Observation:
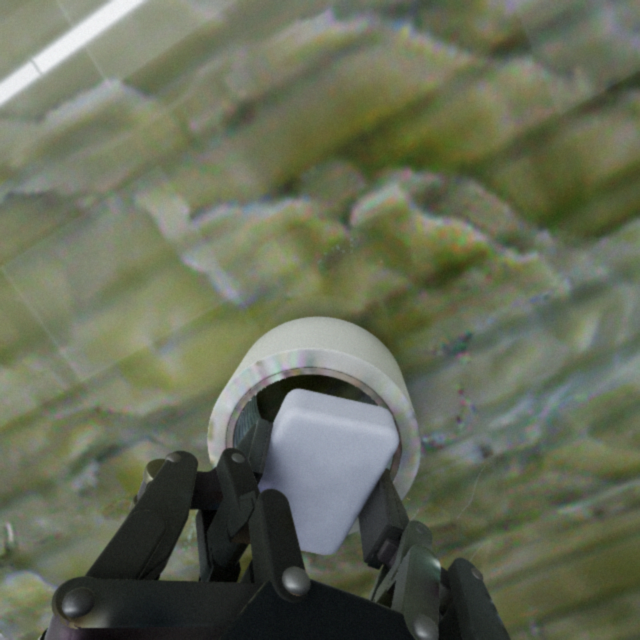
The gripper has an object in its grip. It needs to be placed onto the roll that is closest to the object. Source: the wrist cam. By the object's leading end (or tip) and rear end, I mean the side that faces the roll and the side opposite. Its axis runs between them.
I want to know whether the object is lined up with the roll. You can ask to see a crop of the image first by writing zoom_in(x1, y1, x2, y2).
zoom_in(150, 260, 520, 630)
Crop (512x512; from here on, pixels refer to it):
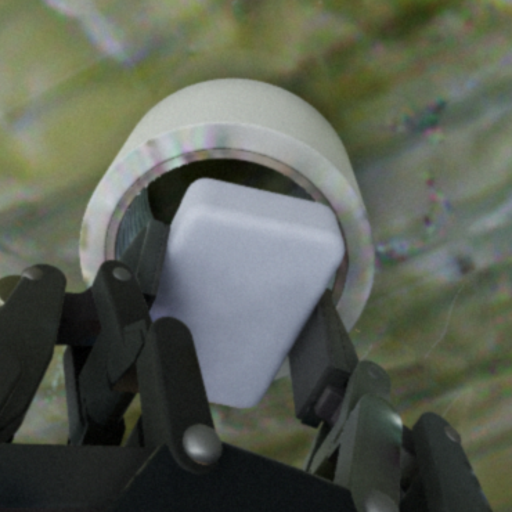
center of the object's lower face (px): [226, 272]
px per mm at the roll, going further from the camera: 2.7
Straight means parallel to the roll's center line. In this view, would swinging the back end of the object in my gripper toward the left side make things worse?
No
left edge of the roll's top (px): [78, 243]
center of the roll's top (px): [225, 263]
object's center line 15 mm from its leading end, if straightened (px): [223, 300]
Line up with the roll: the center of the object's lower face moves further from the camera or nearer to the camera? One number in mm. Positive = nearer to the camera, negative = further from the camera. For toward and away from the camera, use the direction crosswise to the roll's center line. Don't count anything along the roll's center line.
0.4
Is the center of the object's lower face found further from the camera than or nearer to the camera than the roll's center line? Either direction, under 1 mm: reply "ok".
ok
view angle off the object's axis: 33°
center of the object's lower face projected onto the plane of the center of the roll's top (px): [227, 264]
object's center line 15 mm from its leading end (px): [226, 300]
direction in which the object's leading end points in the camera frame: [0.00, -0.27, 0.96]
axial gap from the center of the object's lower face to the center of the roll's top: 4.8 mm
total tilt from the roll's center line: 3°
